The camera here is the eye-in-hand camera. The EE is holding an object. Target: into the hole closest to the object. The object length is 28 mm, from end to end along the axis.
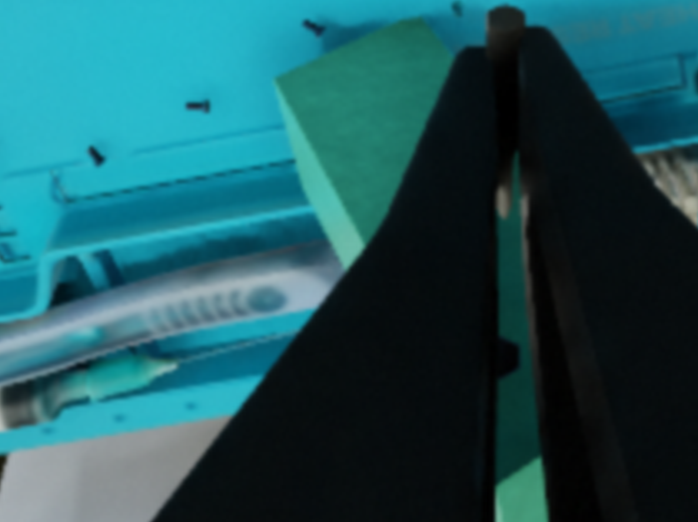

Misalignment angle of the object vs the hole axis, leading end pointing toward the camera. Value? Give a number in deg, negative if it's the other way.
-1
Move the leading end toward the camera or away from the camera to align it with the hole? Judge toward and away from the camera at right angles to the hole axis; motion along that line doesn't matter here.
Away
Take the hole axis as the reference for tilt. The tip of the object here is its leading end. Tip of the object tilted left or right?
Left
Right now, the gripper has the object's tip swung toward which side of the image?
Left
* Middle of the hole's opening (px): [500, 357]
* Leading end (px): [504, 215]
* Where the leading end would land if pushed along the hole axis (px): [535, 404]
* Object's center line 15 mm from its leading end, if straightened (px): [487, 112]
